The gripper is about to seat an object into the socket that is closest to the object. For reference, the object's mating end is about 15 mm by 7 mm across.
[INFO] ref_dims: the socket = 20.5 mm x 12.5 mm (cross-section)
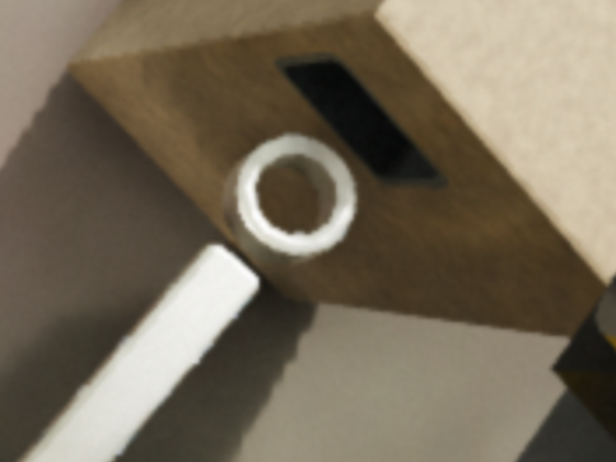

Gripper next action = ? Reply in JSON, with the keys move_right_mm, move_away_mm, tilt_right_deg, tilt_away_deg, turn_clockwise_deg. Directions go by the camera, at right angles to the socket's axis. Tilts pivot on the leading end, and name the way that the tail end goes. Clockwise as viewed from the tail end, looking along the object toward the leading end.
{"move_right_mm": 0.6, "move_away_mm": -0.4, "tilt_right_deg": 1, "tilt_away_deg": -1, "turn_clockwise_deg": 20}
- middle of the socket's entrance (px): (360, 122)
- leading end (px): (326, 155)
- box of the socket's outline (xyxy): [279, 59, 443, 179]
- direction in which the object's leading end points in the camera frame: [0.66, -0.73, 0.16]
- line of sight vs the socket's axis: 66°
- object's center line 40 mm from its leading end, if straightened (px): (121, 405)
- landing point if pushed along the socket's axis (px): (355, 120)
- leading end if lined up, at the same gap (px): (331, 157)
